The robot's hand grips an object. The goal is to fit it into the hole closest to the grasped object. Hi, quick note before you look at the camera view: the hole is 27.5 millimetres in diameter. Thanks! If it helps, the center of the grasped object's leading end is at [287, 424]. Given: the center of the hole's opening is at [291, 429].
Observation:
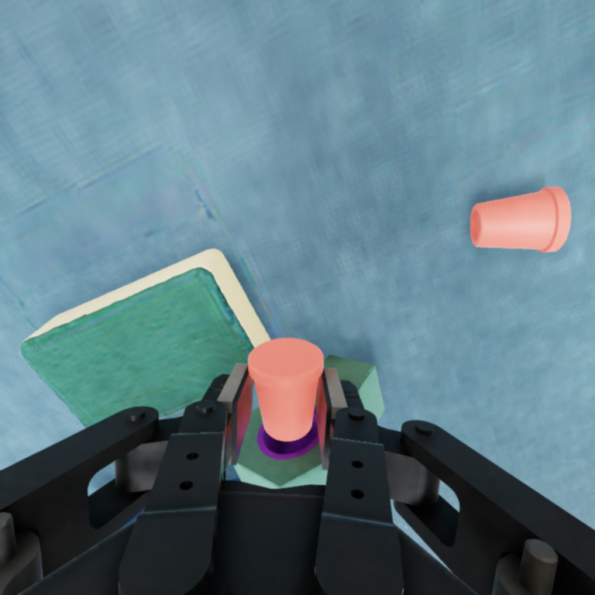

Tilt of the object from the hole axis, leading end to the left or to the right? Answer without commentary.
Left

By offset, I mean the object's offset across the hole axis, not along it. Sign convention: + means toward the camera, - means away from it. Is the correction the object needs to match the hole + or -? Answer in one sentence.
The correction is -.

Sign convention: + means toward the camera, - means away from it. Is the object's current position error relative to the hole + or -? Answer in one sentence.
The error is +.
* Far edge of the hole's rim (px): [284, 411]
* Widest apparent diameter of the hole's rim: 60 px
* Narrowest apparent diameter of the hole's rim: 42 px
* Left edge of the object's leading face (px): [264, 429]
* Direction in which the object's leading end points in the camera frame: [0.01, 0.92, 0.40]
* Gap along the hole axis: 14 mm
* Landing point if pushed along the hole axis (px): [296, 448]
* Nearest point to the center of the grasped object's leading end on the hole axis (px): [282, 406]
